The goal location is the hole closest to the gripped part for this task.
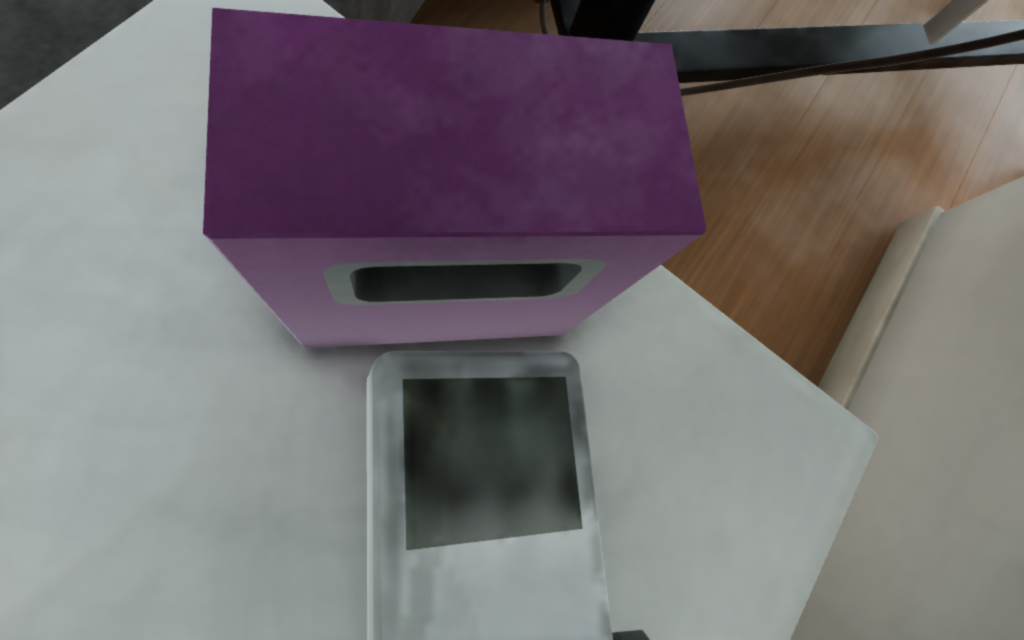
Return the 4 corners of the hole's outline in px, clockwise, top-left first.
(347, 267), (589, 262), (556, 295), (356, 302)
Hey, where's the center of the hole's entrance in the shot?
(466, 283)
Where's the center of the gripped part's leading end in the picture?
(473, 357)
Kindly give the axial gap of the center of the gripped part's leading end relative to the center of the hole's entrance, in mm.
16.6 mm
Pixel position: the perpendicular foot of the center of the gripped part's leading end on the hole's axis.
(472, 359)
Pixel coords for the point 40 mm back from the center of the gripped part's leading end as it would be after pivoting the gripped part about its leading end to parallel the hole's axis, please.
(489, 567)
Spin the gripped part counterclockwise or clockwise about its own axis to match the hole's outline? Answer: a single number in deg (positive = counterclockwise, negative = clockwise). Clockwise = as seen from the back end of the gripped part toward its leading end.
8
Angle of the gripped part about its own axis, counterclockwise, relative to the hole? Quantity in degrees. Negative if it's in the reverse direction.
-8
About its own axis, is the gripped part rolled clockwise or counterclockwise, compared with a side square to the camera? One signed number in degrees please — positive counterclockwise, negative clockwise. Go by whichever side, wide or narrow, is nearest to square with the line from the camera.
-16
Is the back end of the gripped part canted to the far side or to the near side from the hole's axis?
near side
